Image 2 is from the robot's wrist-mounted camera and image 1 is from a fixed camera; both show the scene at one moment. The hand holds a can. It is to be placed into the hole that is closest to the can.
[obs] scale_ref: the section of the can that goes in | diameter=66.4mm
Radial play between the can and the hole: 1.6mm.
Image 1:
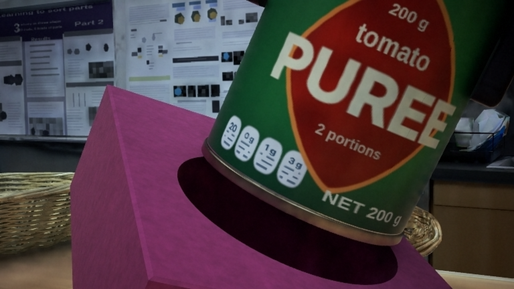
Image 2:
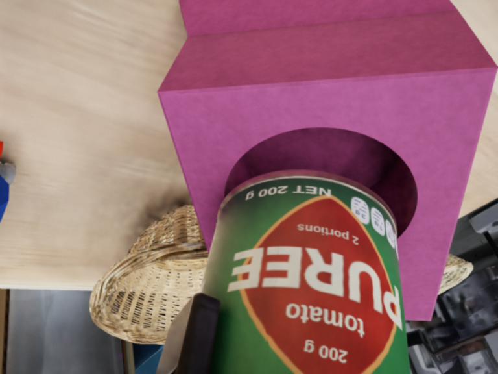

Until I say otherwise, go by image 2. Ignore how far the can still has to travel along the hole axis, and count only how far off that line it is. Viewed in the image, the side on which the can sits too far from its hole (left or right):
Left
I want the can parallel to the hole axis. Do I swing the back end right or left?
right
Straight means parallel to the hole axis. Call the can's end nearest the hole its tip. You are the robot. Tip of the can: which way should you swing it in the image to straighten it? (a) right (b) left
b
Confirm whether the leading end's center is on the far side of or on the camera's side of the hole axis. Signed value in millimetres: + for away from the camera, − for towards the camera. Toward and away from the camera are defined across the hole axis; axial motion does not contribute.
+9
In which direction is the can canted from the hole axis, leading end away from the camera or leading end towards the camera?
towards
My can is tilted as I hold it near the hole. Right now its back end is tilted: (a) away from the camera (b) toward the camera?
a
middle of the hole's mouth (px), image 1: [288, 213]
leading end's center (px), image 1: [300, 191]
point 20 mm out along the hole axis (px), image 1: [317, 153]
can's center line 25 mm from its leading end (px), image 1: [334, 117]
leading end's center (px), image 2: [304, 231]
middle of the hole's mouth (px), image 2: [317, 206]
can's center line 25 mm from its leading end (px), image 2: [299, 291]
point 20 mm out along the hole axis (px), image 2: [317, 248]
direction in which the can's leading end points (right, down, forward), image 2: [0.15, -0.73, 0.67]
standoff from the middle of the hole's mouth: 4 mm
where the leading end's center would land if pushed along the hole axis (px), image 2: [304, 223]
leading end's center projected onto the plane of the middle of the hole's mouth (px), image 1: [294, 203]
